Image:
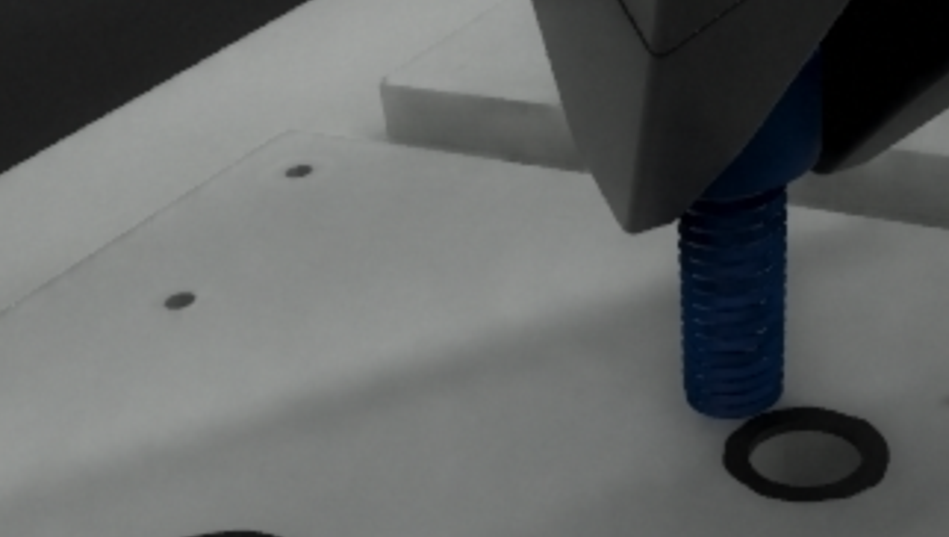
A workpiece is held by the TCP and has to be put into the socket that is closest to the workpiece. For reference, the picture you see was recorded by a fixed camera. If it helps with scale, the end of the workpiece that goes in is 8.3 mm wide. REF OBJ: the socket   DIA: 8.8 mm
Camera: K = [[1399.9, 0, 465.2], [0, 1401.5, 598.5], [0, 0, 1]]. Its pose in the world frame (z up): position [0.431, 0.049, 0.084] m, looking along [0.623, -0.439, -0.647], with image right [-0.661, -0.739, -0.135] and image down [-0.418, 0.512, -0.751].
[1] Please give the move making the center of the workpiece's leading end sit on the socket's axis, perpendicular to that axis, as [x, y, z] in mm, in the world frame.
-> [-9.7, 2.8, 0.0]

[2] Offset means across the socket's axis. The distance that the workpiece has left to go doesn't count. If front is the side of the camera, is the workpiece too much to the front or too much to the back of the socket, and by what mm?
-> Too much to the back, 8.3 mm.

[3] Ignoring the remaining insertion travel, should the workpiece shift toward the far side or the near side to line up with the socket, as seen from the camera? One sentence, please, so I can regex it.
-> It should shift toward the near side.

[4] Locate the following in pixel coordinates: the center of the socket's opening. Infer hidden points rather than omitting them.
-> [805, 453]

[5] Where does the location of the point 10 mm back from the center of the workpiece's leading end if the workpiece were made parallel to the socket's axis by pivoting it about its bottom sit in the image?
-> [731, 284]

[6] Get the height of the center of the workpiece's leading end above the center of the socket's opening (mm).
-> 0.5

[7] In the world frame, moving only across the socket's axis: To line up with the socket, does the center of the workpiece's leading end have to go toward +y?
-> yes

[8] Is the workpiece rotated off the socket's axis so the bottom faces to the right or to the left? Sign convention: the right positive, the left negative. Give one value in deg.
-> 0

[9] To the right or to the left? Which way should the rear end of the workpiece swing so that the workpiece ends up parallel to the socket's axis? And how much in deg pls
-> 0°

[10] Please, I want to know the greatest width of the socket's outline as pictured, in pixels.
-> 115

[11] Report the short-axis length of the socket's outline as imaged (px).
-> 65

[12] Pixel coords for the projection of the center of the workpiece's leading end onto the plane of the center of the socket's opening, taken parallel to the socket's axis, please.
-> [732, 396]

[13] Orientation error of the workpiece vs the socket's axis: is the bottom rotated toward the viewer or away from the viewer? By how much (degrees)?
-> 0°

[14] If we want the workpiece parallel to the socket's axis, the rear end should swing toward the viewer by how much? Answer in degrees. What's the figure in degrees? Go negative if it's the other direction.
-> 0

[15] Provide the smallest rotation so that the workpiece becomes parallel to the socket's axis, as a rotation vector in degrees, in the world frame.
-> [0, 0, 0]

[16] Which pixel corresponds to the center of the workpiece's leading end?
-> [732, 391]

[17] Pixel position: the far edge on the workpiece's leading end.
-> [733, 364]
